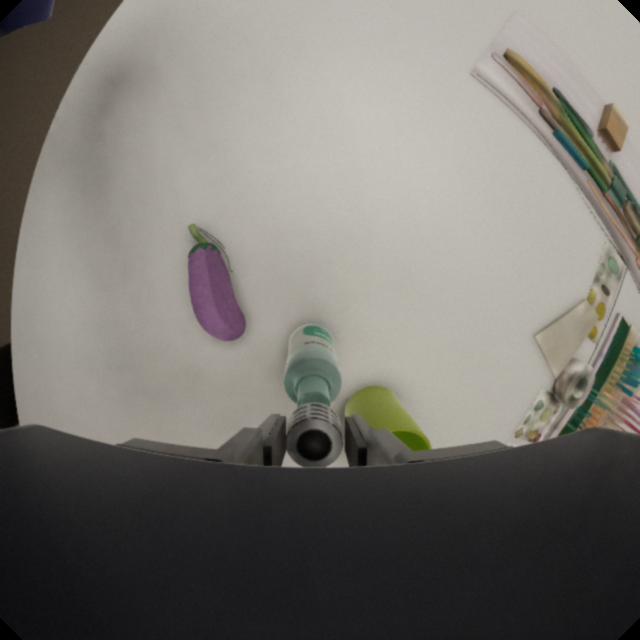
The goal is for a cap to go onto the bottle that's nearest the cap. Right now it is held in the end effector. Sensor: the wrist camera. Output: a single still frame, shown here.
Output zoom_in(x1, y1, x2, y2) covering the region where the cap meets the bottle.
zoom_in(260, 360, 400, 500)
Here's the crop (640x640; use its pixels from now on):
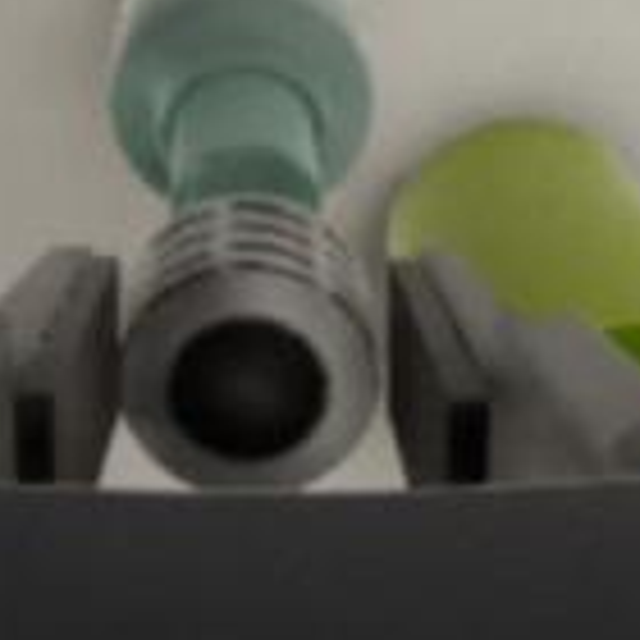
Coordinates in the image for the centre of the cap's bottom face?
[247, 308]
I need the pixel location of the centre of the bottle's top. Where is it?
[246, 209]
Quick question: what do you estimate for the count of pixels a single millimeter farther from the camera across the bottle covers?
6.4
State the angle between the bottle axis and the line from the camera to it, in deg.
31 deg
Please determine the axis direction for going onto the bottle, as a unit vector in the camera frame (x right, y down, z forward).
[-0.04, -0.26, 0.97]
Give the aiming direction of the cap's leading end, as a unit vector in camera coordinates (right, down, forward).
[-0.02, 0.00, 1.00]
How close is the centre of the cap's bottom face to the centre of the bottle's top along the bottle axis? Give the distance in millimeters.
29.7 mm
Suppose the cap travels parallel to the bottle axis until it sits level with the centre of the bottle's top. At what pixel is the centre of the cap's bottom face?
[243, 178]
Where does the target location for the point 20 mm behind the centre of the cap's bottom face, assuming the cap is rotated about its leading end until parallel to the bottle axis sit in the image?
[252, 420]
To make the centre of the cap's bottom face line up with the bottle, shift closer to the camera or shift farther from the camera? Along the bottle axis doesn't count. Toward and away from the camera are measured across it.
farther
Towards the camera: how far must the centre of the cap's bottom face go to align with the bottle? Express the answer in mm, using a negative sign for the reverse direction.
-4.8
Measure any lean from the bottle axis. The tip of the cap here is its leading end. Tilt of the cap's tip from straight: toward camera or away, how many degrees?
Away, 15°
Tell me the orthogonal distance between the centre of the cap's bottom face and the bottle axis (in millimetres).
4.8 mm
